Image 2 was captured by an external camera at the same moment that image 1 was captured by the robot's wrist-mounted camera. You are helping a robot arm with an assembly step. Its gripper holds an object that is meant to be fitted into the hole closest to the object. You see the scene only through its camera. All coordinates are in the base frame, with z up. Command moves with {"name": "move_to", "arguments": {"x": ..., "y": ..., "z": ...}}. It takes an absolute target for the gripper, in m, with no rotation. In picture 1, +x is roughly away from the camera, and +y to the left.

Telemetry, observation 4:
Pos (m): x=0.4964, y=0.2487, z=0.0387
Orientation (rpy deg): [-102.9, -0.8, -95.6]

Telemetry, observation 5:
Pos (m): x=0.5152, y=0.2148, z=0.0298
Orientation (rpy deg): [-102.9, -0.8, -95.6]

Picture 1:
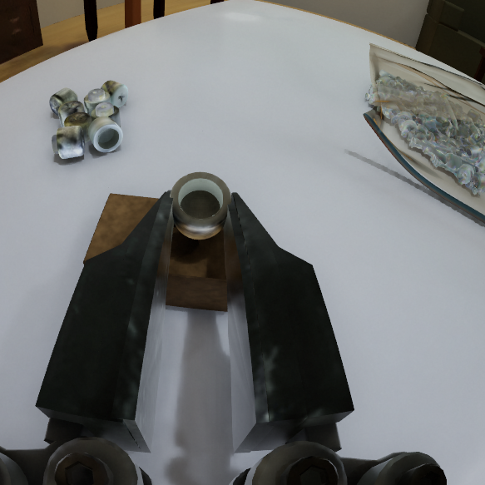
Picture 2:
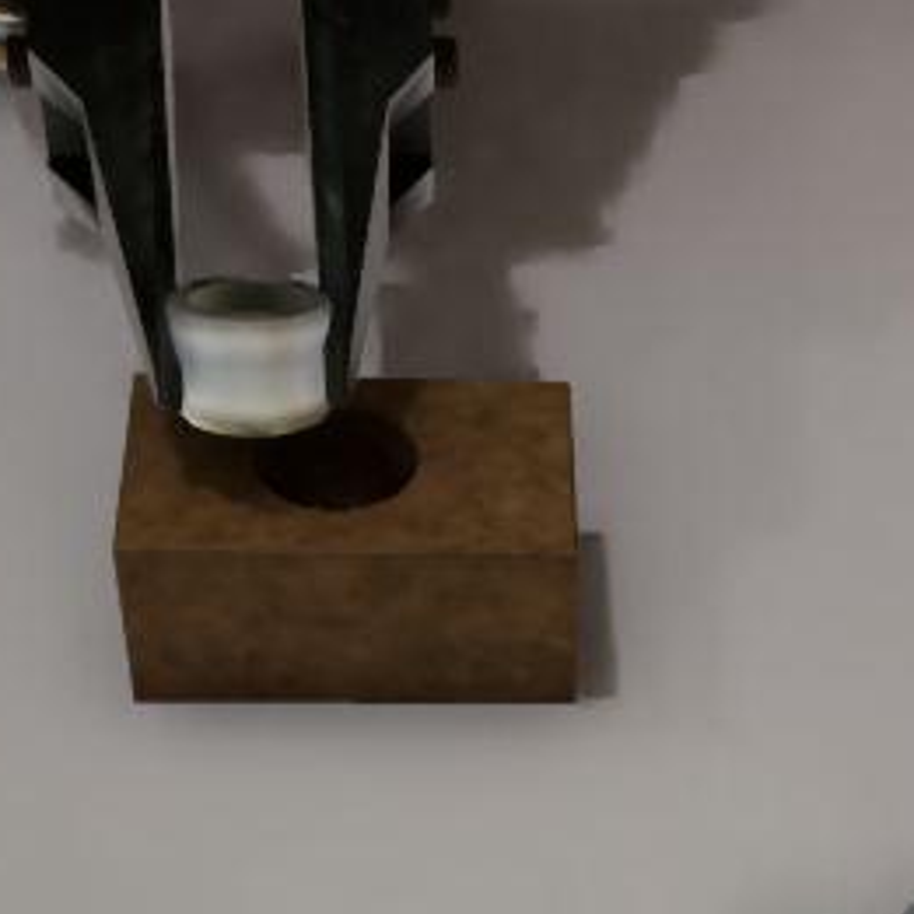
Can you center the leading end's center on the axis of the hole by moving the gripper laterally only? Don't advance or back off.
{"name": "move_to", "arguments": {"x": 0.5142, "y": 0.2221, "z": 0.0298}}
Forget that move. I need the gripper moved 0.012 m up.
{"name": "move_to", "arguments": {"x": 0.5152, "y": 0.2148, "z": 0.0418}}
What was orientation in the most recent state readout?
[-102.9, -0.8, -95.6]
